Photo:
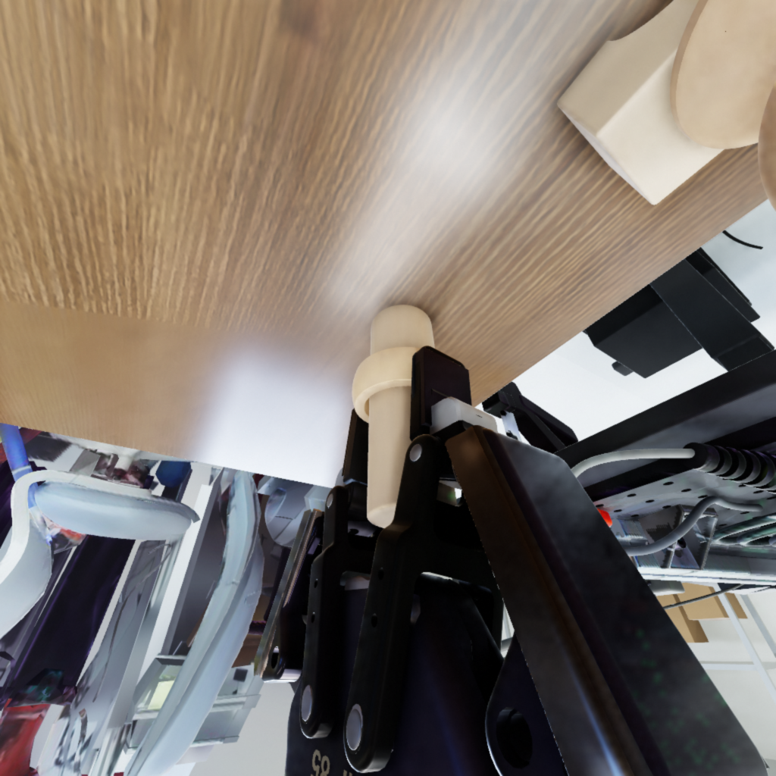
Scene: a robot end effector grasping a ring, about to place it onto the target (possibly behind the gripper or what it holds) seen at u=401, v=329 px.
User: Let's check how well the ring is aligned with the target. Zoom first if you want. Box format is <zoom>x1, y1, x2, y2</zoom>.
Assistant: <zoom>310, 250, 460, 400</zoom>
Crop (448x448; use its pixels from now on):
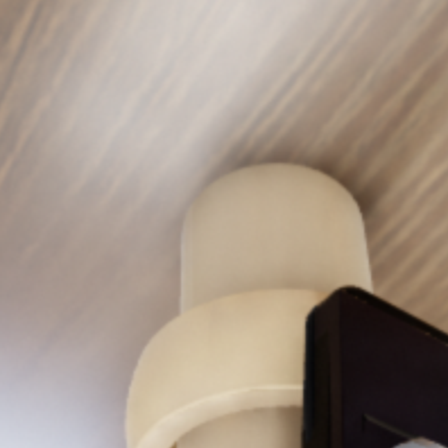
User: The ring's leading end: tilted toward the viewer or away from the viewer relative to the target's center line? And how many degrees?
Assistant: Toward, 4°
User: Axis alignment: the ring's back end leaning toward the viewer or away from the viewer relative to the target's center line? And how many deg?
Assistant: Away, 4°
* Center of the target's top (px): [272, 236]
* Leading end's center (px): [276, 377]
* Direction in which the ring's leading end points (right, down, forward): [-0.01, -0.83, 0.55]
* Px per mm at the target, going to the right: 6.2
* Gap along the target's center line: 29.5 mm
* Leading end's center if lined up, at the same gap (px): [280, 376]
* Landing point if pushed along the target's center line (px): [269, 238]
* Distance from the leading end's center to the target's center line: 0.6 mm
